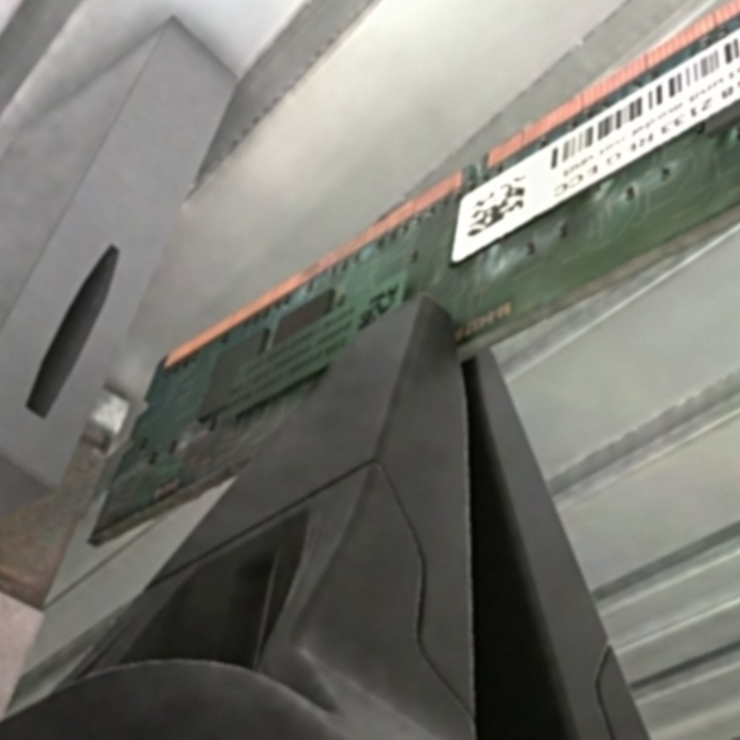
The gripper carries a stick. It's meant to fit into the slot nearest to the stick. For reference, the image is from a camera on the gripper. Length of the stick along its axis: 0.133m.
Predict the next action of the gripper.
Swing the stick's back end 2.6° toward the bottom of the picture, pivoting on its leading end. Shift the stick 18.4 mm toward the top of the picture and 5.5 mm away from the viewer. Then push it straight in.
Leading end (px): (129, 448)
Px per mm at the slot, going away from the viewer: 5.4
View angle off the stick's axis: 41.6°
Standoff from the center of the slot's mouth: 3.5 mm
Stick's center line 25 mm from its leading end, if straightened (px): (253, 387)
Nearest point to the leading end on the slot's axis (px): (92, 315)
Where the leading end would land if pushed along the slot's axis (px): (113, 455)
